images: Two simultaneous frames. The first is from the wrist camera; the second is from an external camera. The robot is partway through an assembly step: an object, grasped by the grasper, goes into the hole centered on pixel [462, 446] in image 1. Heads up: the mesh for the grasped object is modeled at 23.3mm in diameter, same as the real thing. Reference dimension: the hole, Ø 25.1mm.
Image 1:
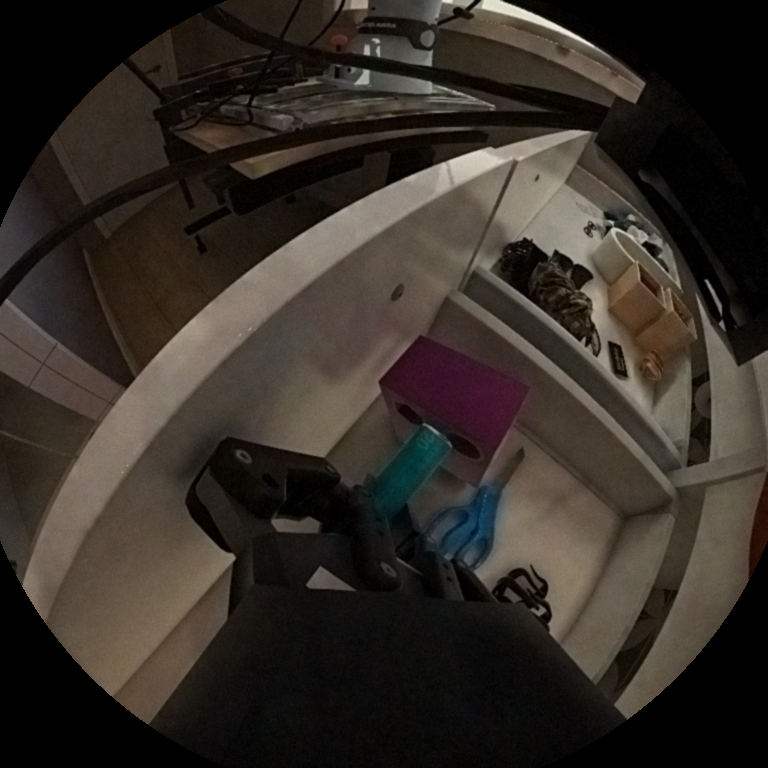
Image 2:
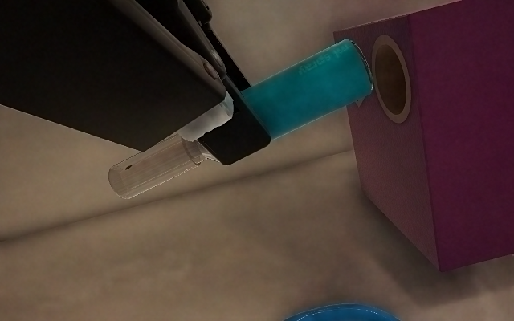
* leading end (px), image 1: [438, 433]
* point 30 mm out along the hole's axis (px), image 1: [433, 487]
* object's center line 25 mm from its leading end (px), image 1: [411, 466]
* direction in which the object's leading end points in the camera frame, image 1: [0.64, -0.76, 0.12]
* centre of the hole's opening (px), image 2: [389, 80]
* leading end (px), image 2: [362, 64]
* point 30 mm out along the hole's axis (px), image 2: [307, 101]
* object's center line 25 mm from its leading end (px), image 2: [303, 93]
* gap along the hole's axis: 3.3 mm
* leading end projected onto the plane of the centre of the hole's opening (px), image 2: [370, 62]
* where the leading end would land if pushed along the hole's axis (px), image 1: [441, 429]

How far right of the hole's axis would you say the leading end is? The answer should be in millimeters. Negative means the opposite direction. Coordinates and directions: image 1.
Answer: -16.1

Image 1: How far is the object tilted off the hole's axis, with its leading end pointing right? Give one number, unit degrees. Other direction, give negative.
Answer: +3

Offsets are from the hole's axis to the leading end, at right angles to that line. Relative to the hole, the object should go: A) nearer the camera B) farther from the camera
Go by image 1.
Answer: B

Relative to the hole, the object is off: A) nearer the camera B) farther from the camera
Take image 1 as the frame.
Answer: A

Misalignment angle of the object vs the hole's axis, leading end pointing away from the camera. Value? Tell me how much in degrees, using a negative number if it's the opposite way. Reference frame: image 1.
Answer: -13

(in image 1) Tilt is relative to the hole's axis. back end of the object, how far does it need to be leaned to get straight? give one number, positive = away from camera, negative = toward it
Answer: -13°
